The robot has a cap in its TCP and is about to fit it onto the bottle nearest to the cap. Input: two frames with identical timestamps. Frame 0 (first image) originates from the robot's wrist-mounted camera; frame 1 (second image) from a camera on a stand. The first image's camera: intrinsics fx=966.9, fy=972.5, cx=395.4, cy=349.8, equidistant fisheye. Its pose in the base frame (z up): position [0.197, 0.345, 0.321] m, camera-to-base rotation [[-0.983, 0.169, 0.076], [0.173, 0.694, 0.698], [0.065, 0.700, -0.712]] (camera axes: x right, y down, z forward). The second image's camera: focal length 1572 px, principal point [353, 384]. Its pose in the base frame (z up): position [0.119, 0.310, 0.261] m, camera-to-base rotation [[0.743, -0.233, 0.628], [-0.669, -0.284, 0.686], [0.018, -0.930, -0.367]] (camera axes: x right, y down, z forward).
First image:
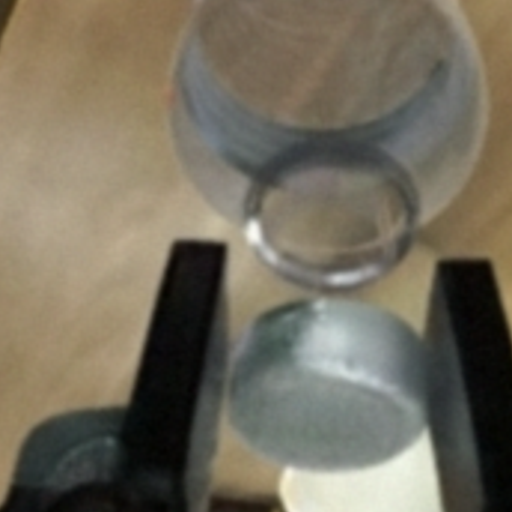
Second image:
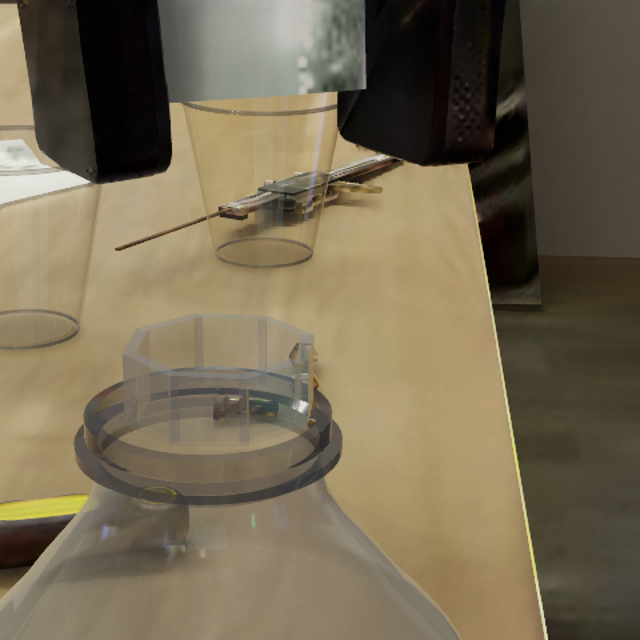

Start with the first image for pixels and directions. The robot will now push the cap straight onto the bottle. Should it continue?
Not yet. Tilt the cap's tail end 11° to the near side, pivoting on its leading end. Move the cap 4 mm to the far side. Then guide it straight on.
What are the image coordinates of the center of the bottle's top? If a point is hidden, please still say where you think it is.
[329, 252]
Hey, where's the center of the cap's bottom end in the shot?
[329, 358]
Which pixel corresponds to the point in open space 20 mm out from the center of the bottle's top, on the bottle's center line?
[331, 340]
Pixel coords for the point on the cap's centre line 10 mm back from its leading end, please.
[329, 423]
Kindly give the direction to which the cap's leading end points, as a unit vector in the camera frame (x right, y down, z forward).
[-0.04, -0.83, 0.56]
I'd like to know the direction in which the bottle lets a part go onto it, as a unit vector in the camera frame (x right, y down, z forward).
[-0.06, -0.70, 0.71]
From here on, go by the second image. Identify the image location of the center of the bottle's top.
[219, 344]
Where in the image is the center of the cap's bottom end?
[237, 97]
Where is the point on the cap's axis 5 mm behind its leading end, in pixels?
[233, 46]
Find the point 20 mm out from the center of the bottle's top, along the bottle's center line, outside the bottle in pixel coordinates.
[217, 163]
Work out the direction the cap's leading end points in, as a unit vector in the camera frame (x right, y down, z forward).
[0.06, 0.98, 0.20]
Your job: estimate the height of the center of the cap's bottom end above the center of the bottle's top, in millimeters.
28
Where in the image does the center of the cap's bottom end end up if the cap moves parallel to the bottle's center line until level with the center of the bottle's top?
[239, 355]
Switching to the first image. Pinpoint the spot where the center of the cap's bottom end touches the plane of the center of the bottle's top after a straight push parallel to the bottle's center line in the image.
[326, 231]
